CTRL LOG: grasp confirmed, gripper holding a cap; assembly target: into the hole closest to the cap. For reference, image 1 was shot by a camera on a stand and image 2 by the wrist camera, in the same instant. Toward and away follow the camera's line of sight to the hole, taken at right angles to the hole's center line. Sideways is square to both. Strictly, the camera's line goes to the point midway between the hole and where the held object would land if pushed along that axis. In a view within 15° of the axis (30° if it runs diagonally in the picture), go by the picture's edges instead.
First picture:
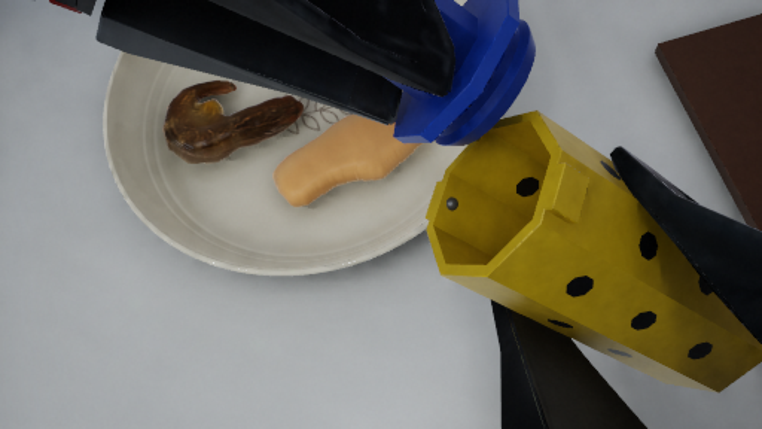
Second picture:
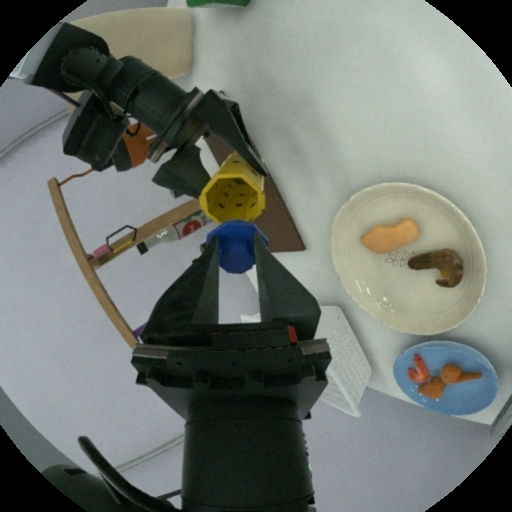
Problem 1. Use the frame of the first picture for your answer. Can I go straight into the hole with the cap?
Not yet. Swing the cap's rear end 2° down in the image and 9° toward the camera, pivoting on its leading end. Shift the cap 23.3 mm down in the image and 14.4 mm toward the camera. Then push it straight in.

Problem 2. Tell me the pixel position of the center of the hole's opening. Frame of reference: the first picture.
(487, 193)

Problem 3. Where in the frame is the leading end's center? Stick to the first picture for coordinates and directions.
(490, 91)

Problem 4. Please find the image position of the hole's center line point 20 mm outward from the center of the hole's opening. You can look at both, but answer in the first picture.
(429, 160)

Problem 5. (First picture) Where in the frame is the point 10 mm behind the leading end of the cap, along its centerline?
(462, 70)

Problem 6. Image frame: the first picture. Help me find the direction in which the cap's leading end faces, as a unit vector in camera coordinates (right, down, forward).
[0.81, 0.49, 0.33]

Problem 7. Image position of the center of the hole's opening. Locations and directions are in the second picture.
(231, 202)

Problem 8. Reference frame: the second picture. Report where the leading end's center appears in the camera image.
(236, 236)

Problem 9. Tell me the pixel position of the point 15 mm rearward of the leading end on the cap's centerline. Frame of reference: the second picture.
(236, 249)

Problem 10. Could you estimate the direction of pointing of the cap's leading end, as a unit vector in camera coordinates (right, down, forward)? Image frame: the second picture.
[-0.08, -0.71, 0.70]

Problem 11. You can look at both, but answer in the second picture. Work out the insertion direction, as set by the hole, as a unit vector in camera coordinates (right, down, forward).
[0.05, -0.63, 0.77]

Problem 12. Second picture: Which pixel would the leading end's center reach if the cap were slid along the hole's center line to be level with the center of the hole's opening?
(237, 231)

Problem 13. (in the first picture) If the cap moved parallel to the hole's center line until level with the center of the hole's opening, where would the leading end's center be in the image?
(509, 103)

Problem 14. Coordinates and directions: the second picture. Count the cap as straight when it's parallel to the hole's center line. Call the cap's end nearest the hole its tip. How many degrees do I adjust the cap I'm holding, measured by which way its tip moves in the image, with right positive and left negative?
9°

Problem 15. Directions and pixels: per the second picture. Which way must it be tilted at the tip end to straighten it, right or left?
right
